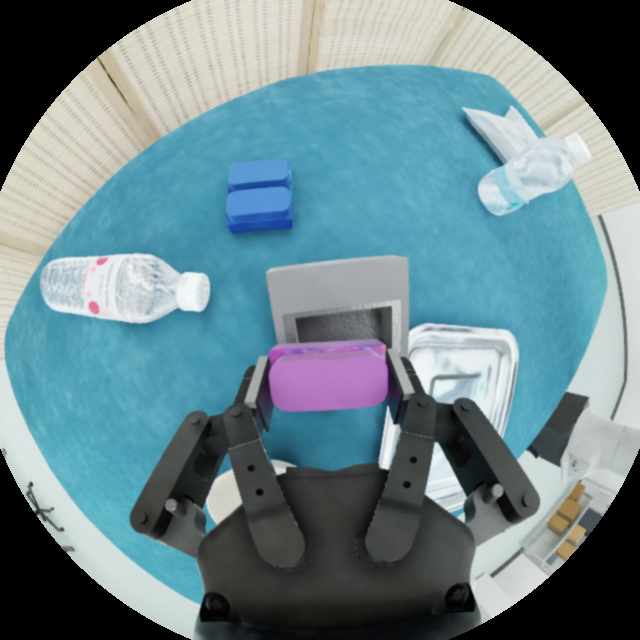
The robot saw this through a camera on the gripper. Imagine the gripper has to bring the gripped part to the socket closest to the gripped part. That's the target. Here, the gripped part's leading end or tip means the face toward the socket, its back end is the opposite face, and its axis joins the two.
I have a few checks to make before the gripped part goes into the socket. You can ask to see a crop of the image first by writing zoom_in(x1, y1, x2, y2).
zoom_in(220, 280, 430, 490)
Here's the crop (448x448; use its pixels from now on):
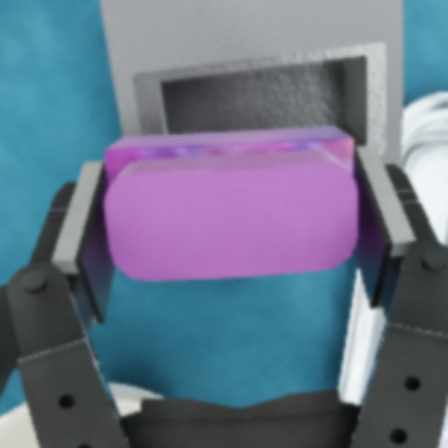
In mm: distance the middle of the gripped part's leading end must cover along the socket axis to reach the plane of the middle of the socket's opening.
13.4 mm
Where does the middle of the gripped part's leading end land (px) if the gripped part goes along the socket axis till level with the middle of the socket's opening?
(226, 163)
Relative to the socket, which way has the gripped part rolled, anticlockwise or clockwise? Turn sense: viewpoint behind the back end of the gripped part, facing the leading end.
Clockwise
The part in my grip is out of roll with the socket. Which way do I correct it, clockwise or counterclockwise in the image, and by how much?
Counterclockwise, by 4°.
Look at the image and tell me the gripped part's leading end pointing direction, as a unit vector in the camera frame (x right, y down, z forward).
[0.01, -0.06, 1.00]
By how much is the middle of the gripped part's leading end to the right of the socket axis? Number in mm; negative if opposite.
-16.6
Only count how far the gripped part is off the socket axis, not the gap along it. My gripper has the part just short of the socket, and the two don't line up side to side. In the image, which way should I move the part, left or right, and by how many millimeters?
Right, 16.6 mm
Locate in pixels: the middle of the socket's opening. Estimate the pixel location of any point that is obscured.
(268, 119)
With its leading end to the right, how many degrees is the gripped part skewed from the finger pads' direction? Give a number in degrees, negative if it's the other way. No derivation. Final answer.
-1
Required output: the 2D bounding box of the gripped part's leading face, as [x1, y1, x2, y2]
[121, 125, 337, 237]
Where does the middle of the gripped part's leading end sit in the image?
(231, 184)
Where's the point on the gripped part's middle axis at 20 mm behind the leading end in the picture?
(233, 204)
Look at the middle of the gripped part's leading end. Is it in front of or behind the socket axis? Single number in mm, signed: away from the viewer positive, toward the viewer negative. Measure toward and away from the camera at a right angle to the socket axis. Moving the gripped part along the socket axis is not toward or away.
+9.2
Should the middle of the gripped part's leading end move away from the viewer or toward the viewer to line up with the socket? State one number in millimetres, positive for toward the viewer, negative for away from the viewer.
+9.2
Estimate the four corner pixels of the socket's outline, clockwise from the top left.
(155, 82), (366, 54), (367, 151), (171, 180)
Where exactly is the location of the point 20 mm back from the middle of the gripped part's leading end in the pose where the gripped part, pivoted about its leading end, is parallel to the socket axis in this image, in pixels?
(241, 222)
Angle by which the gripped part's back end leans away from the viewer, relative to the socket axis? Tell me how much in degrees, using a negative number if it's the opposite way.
-16
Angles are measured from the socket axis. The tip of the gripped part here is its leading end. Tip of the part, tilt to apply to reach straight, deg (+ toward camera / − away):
16°
